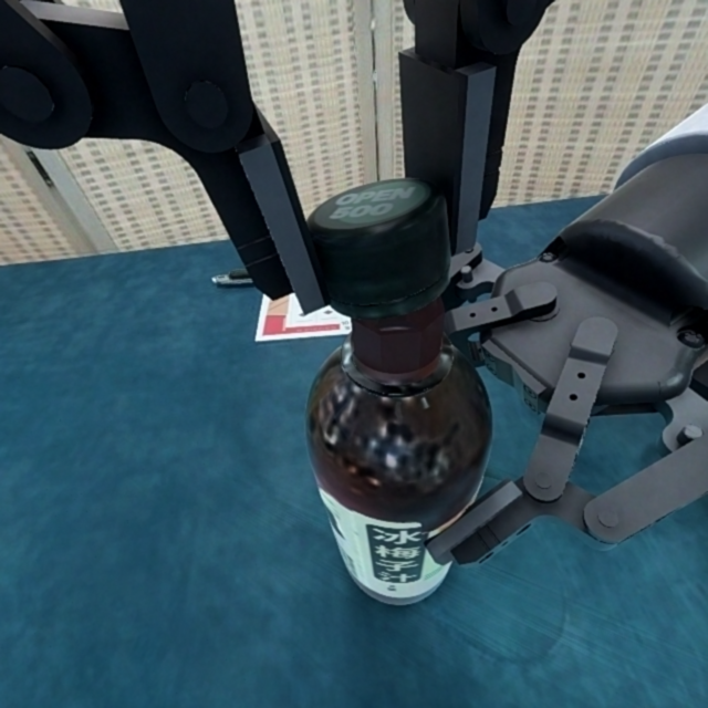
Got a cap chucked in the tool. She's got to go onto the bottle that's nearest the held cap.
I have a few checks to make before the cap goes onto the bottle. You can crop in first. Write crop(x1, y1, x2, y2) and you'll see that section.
crop(250, 190, 500, 440)
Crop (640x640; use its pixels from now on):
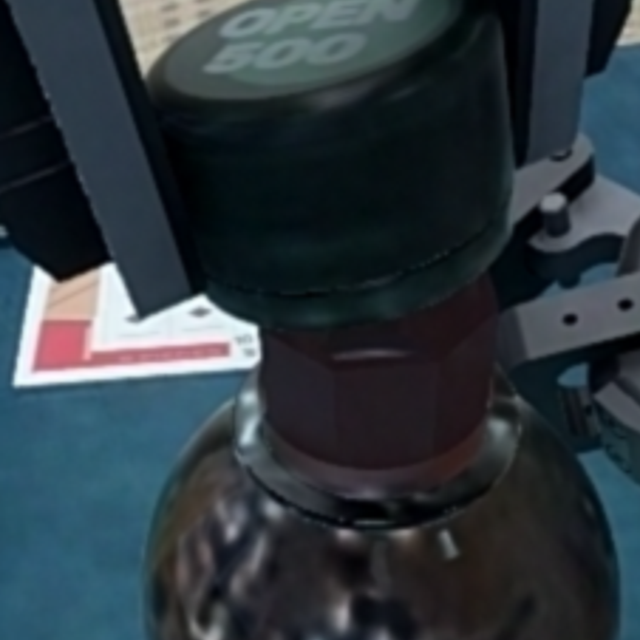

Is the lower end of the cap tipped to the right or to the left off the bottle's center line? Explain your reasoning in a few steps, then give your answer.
Lower end at (350, 235)
10 mm back along its center line: (329, 134)
If it were straight, that would be at (347, 138)
The difference has a component of 18.1 px to the left
At about 11.8 px/mm, that's 18.1 / 11.8 = 1.5 mm
Its back end leans asin(1.5 / 10) = 9° that way, so its lower end points to the right
=> Right

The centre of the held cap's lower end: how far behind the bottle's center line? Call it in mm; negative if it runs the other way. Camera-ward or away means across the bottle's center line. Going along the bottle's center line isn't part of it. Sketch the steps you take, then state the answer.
Lower end at (350, 235), bottle at (372, 286)
Gap along the axis ≈ 7.0 mm
Pushed straight on, it lands at (352, 294)
Its miss has a component of 6.7 px toward the viewer
Scale that way ≈ 6.57 px/mm
Offset = 6.7 / 6.57 = 1.0 mm
=> -1.0

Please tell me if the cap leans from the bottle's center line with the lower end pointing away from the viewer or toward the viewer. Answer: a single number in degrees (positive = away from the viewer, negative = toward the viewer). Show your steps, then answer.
If it were straight, the cap would be seen about 54° from end-on
It's seen about 60° from end-on
Its back end leans 60 - 54 = 6° away from the viewer, so its lower end points toward the viewer
=> -6

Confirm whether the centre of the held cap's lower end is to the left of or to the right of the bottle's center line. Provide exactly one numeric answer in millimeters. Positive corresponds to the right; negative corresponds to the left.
-2.0

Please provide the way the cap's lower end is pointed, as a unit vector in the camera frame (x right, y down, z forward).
[0.23, 0.74, 0.63]

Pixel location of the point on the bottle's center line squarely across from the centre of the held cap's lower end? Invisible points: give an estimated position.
(371, 227)

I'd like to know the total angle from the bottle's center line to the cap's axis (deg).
11 deg

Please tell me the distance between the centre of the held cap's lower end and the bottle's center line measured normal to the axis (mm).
2.2 mm
